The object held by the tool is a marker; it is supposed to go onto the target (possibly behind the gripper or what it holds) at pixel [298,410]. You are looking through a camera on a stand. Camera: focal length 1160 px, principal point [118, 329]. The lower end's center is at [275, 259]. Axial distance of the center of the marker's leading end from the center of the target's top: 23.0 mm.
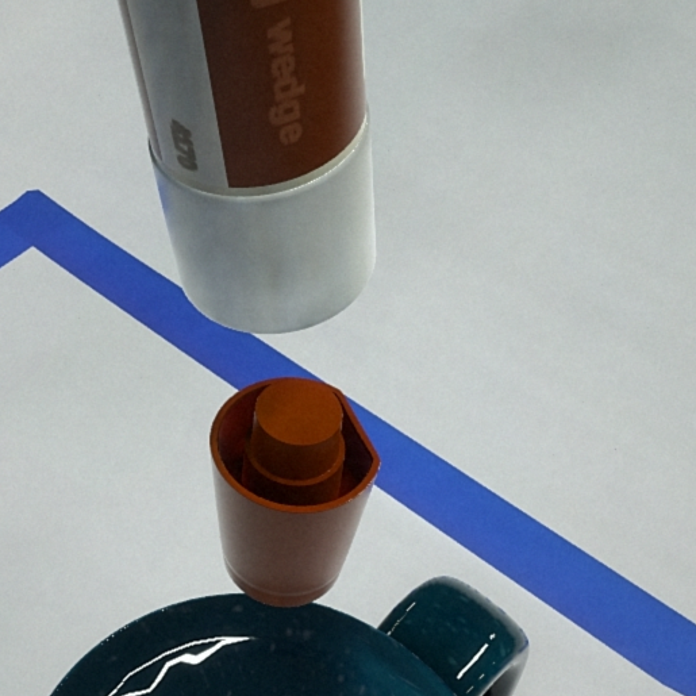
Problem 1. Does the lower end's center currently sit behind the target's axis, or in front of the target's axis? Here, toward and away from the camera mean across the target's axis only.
In front

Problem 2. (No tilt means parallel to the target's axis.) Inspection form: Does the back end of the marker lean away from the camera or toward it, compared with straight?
The back end leans 5° toward the camera.

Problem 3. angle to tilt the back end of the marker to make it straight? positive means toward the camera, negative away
-5°

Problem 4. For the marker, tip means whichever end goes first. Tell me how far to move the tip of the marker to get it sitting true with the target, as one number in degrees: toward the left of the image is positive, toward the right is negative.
8°

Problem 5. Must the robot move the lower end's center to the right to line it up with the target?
Yes

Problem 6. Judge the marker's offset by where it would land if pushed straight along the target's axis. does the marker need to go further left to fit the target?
no
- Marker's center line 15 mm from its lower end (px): [258, 134]
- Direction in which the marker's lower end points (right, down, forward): [0.20, 0.63, 0.75]
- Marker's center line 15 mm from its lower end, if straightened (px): [286, 125]
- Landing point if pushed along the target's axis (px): [262, 419]
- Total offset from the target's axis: 4 mm
